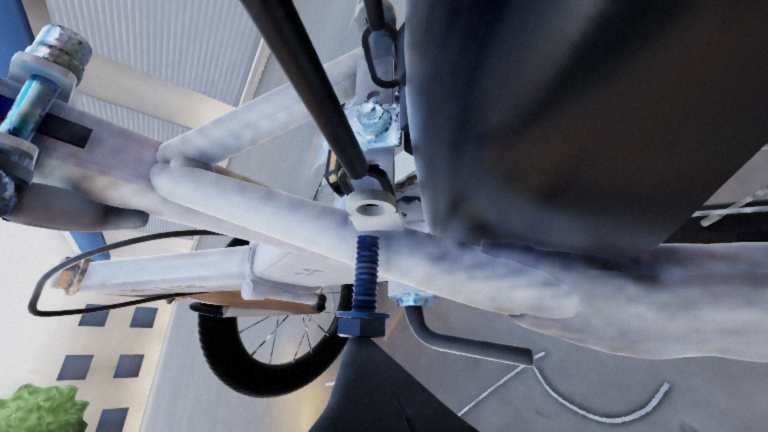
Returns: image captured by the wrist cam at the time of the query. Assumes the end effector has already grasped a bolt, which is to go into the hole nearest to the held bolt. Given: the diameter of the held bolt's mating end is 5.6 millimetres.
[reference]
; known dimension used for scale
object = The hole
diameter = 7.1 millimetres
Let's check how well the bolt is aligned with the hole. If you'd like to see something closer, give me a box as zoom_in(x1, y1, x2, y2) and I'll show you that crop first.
zoom_in(290, 190, 490, 390)
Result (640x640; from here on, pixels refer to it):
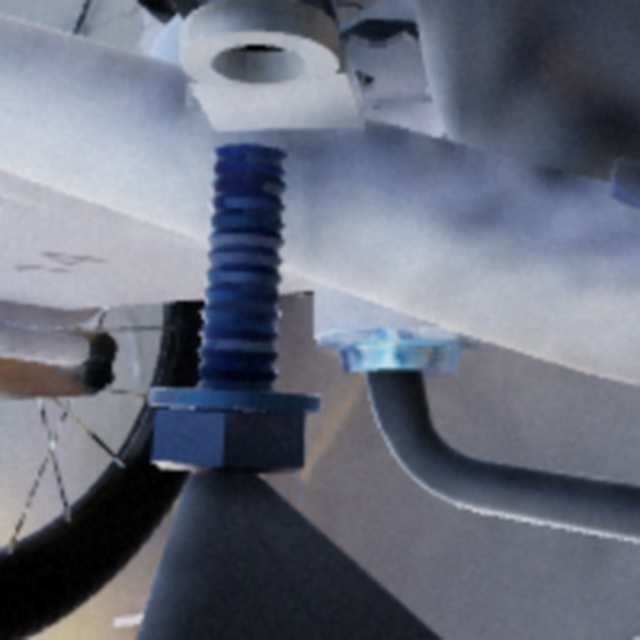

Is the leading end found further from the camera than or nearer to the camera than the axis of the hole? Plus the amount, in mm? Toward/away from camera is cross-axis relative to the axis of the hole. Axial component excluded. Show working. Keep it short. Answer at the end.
Leading end at [250, 154], hole at [259, 65]
Gap along the axis ≈ 6.3 mm
Pushed straight in, it lands at [254, 77]
Its miss has a component of 12.1 px further from the camera
Scale that way ≈ 5.34 px/mm
Offset = 12.1 / 5.34 = 2.3 mm
So: Further, 2.3 mm

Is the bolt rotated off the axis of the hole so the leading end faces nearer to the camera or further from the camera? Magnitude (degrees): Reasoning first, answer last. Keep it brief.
If it were straight, the bolt would be seen about 71° from end-on
It's seen about 75° from end-on
Its tail end leans 75 - 71 = 4° further from the camera, so its leading end points nearer to the camera
So: Nearer, 4 degrees

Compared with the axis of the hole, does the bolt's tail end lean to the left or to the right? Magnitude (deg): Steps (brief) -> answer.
Leading end at [250, 154]
20 mm back along its center line: [233, 437]
If it were straight, that would be at [237, 437]
The difference has a component of 4.1 px to the left
At about 14.79 px/mm, that's 4.1 / 14.79 = 0.3 mm
Its tail end leans asin(0.3 / 20) = 1° that way, so its leading end points to the right
So: Left, 1 degree

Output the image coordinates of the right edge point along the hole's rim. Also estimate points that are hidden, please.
[307, 67]

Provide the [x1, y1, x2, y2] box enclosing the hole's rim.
[212, 44, 306, 84]

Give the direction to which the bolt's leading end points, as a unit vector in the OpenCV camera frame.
[0.04, -0.95, 0.32]

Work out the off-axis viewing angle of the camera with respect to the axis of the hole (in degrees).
65 degrees
